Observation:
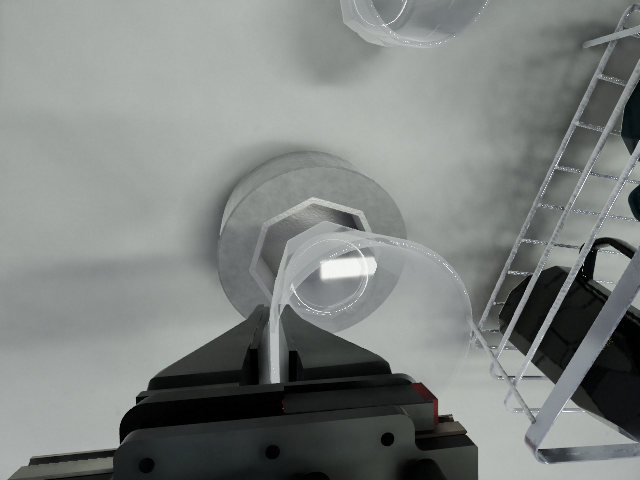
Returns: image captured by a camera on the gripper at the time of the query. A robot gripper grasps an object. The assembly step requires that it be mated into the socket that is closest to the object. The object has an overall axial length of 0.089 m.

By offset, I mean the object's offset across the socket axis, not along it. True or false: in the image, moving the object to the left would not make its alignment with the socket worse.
True
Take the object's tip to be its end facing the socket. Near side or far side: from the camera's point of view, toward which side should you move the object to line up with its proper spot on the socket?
Near side
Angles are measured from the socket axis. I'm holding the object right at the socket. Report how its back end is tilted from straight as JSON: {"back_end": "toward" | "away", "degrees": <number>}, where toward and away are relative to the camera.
{"back_end": "toward", "degrees": 10}
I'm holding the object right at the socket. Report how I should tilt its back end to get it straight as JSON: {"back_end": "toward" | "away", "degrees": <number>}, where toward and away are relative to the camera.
{"back_end": "away", "degrees": 10}
